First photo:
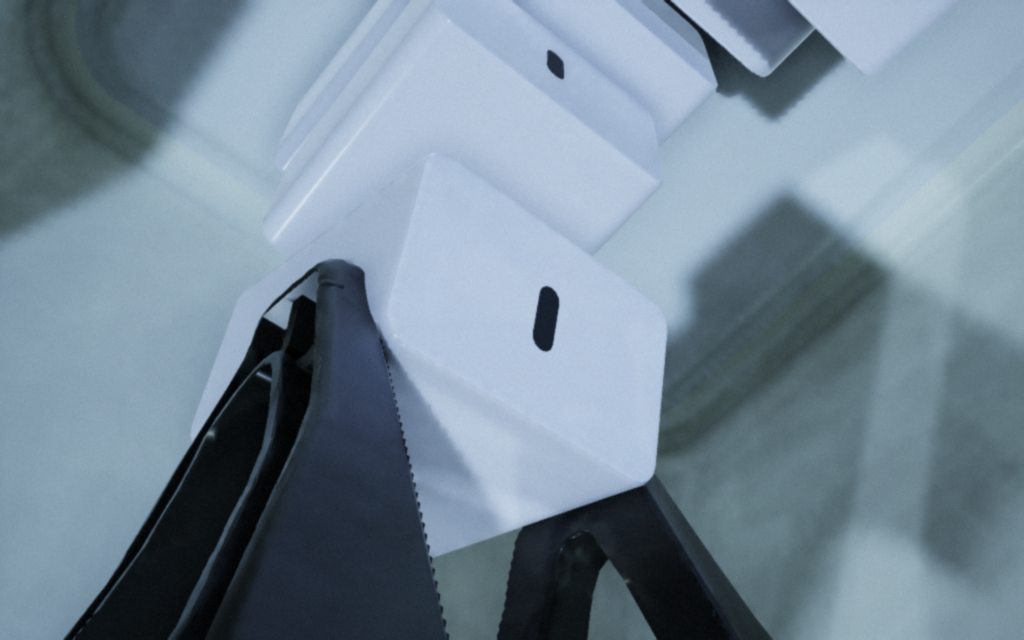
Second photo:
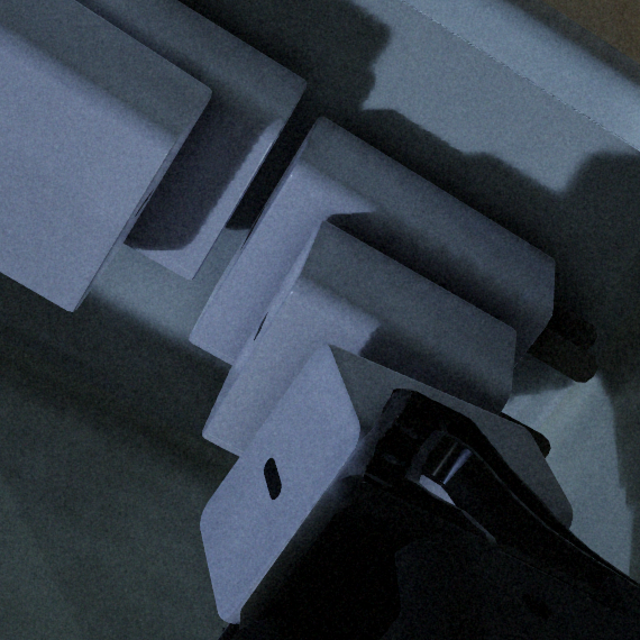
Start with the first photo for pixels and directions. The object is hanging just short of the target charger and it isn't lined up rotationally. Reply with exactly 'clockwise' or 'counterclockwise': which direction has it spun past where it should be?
clockwise
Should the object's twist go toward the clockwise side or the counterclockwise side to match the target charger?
counterclockwise
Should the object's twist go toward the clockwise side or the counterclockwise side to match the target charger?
counterclockwise
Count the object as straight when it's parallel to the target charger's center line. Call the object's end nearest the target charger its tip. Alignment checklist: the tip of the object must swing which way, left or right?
left
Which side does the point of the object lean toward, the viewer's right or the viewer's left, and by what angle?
The viewer's right, 4°
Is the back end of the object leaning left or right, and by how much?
Left, 4°
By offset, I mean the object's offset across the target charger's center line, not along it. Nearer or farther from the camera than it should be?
farther
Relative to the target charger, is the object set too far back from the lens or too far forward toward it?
Too far back from the lens, 4 mm.
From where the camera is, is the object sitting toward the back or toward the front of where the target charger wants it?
back
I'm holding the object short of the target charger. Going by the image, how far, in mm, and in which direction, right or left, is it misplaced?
1 mm, right
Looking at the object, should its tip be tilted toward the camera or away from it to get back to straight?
away
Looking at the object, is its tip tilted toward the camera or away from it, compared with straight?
toward
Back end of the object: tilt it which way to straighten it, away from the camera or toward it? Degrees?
Toward the camera, 22°
